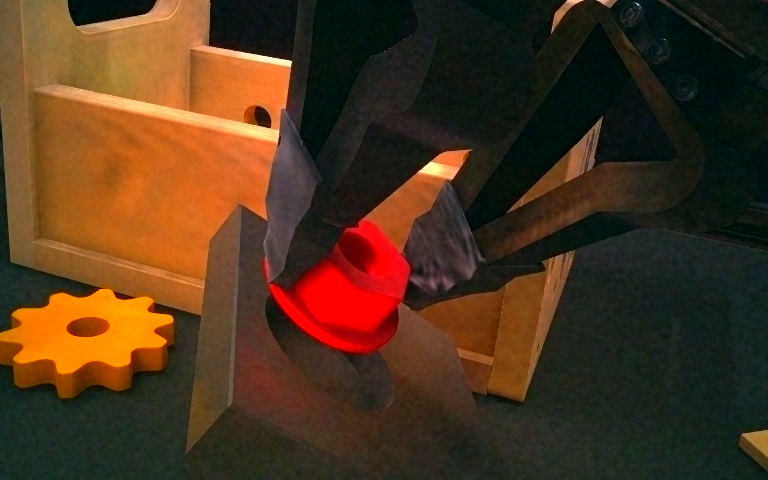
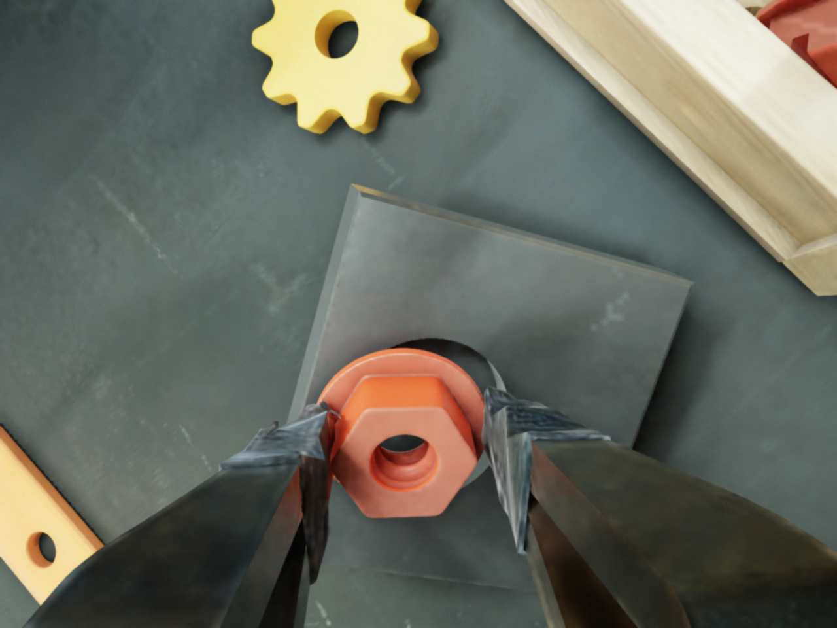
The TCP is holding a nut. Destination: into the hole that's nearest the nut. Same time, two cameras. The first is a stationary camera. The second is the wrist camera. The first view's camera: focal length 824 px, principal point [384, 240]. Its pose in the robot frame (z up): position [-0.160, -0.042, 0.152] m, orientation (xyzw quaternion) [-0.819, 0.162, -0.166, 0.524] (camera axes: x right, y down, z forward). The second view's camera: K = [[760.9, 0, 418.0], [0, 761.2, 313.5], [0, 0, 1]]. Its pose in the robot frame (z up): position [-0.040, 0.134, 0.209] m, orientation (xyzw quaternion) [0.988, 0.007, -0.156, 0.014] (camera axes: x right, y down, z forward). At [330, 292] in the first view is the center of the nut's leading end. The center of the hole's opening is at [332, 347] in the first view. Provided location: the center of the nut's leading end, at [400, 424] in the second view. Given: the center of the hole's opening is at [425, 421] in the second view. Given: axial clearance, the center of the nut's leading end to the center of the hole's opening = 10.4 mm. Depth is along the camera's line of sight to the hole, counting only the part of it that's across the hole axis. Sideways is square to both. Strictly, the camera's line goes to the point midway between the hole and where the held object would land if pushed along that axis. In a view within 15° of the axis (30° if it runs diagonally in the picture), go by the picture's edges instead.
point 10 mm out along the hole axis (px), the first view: [359, 317]
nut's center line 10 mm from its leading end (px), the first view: [354, 263]
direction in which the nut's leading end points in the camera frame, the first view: [-0.56, 0.66, 0.49]
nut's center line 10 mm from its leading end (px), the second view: [403, 453]
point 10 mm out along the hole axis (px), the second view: [436, 441]
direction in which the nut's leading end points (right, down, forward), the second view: [-0.06, -0.41, 0.91]
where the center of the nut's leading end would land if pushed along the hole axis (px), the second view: [391, 404]
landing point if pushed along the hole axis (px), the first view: [302, 324]
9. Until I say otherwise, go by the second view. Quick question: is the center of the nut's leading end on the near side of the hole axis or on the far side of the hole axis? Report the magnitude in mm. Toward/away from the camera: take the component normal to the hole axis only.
near side, 7.4 mm
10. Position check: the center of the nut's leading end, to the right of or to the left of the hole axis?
left
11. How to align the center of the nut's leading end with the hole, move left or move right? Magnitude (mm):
right, 4.8 mm
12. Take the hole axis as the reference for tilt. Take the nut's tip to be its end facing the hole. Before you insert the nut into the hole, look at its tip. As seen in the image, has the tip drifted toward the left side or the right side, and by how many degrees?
The right side, 11 degrees
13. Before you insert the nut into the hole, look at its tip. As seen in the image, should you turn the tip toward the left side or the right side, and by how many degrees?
The left side, 11 degrees
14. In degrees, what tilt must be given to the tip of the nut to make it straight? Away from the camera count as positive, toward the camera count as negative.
+4°
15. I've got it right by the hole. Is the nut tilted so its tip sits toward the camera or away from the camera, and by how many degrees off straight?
Tip toward the camera, 4°
